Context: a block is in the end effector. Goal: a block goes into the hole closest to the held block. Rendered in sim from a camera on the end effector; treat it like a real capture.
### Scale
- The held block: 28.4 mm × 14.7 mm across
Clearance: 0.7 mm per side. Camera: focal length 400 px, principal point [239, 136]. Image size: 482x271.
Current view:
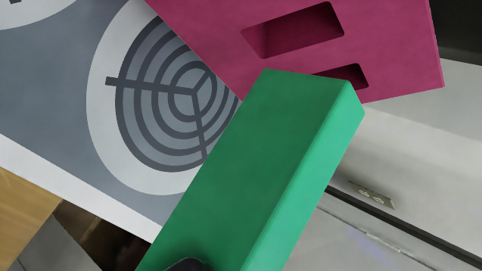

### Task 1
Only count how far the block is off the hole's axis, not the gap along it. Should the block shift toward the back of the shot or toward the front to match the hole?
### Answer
Toward the back
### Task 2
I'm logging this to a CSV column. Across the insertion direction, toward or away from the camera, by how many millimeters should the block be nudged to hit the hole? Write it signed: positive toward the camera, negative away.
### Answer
-4.5
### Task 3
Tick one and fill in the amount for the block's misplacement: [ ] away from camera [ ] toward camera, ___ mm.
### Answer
Toward camera, 4.5 mm
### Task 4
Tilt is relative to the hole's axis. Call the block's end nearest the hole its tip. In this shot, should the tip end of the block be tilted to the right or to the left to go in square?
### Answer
It should be tilted to the left.
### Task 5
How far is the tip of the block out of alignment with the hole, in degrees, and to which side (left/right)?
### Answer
27 degrees, right
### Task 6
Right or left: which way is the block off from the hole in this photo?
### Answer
It's off to the right.
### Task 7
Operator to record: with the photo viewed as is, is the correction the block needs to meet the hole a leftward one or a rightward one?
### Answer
Leftward
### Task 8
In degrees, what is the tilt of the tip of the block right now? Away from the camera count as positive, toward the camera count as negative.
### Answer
-6°
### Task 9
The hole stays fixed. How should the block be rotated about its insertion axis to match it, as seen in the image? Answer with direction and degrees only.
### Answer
clockwise 2 degrees
